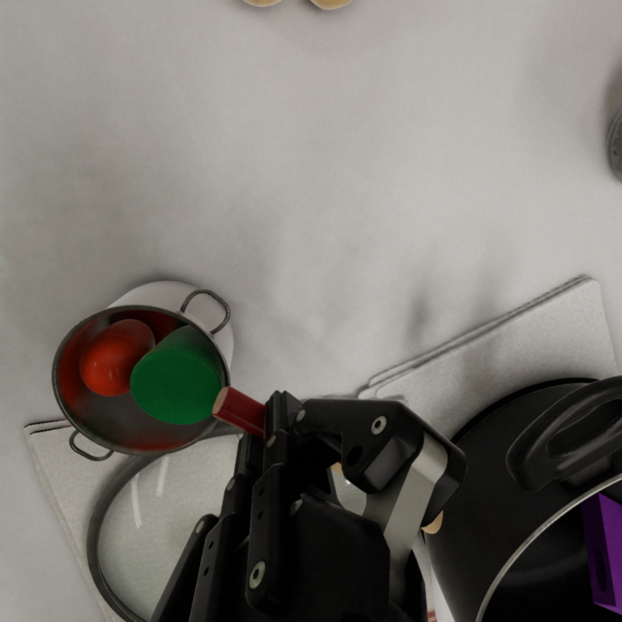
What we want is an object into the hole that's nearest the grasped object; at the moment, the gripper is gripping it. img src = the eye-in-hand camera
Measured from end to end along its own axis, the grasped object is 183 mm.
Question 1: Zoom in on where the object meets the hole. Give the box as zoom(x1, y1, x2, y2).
zoom(382, 382, 622, 622)
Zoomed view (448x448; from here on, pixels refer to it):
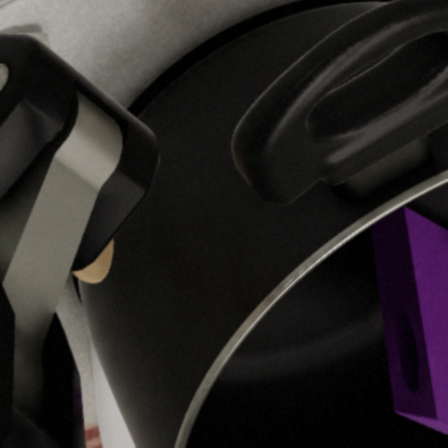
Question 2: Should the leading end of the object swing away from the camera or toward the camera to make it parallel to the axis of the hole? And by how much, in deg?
toward, 13 degrees
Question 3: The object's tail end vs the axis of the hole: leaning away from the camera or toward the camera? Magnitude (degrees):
toward, 13 degrees
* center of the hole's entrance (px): (407, 349)
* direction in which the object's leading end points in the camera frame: [0.71, 0.53, 0.45]
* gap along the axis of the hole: 168.2 mm
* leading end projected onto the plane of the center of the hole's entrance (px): (401, 378)
